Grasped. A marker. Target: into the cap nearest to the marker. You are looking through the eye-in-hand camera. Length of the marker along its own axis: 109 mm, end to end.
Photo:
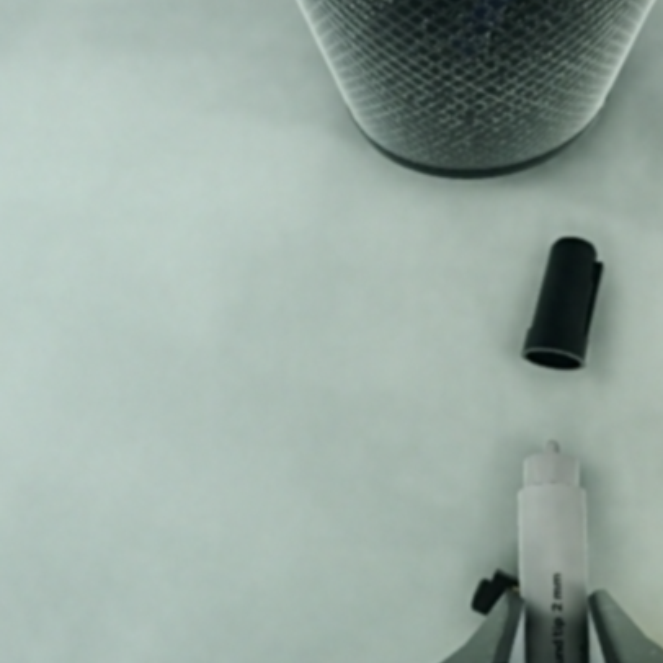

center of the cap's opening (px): (553, 360)
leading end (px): (551, 440)
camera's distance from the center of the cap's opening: 15.8 cm
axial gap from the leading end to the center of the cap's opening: 21 mm
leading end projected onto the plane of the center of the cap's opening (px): (566, 360)
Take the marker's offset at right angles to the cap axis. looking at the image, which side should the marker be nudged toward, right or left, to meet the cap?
left
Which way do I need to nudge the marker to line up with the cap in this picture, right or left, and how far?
Left, 3 mm
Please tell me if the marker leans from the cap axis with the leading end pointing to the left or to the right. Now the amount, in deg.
10° left
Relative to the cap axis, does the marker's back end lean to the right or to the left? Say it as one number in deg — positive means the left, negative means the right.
-10
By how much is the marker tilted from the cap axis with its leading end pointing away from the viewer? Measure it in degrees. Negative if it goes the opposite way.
10
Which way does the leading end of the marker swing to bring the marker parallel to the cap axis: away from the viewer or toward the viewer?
toward
